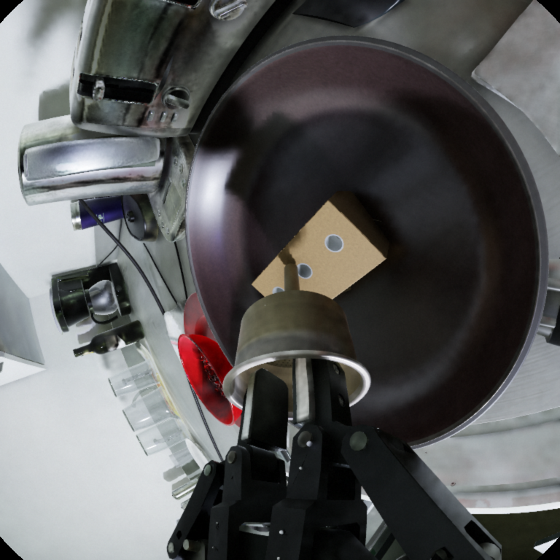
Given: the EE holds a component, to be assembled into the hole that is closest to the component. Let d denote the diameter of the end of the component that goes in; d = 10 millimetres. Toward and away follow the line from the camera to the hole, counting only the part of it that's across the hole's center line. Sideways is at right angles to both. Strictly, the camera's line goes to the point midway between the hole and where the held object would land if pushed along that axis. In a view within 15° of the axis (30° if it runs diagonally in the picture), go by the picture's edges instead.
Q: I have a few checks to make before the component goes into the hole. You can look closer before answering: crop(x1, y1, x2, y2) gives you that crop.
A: crop(230, 220, 330, 320)
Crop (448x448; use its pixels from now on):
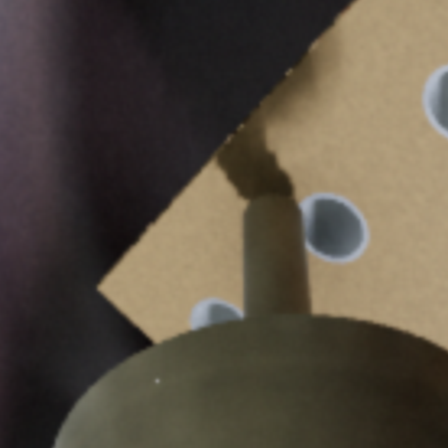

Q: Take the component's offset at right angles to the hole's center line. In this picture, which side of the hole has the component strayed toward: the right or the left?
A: It has strayed toward the left.

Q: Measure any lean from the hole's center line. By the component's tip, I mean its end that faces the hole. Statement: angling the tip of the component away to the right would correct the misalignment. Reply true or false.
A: true

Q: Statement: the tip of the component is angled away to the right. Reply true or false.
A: false
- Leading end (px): (273, 219)
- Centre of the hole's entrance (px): (331, 228)
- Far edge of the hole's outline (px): (314, 249)
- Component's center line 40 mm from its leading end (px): (282, 398)
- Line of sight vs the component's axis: 37 degrees
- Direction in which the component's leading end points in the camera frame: [0.00, -0.63, 0.78]
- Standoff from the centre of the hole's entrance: 4.8 mm
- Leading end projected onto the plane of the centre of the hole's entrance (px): (284, 205)
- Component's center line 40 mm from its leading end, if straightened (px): (155, 363)
